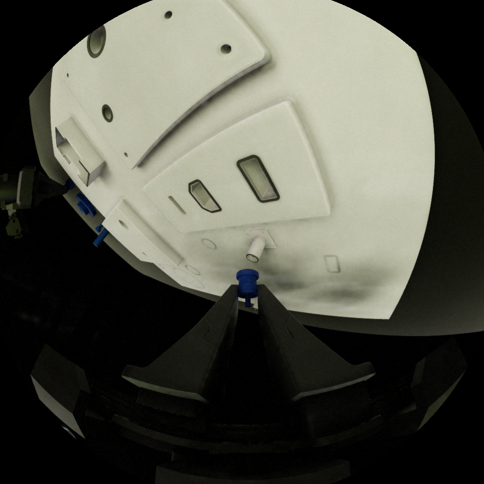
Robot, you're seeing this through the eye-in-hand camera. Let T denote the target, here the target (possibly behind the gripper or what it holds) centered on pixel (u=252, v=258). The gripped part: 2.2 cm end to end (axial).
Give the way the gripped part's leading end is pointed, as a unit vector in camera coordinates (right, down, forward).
[0.00, -0.81, 0.59]

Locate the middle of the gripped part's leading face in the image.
[247, 273]

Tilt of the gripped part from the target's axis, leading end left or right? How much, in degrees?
left, 22 degrees

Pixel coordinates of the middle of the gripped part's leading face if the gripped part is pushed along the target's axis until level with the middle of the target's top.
[251, 265]

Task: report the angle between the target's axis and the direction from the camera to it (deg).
62 degrees

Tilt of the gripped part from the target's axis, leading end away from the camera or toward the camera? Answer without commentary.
away

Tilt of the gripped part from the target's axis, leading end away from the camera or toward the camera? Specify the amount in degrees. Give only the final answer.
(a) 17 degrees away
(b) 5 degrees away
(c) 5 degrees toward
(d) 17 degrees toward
b

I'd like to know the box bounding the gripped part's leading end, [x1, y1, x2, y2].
[236, 268, 258, 278]

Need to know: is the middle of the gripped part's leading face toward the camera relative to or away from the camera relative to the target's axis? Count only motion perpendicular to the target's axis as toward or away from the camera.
away

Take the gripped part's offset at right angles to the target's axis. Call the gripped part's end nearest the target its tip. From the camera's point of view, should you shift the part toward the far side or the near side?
The near side
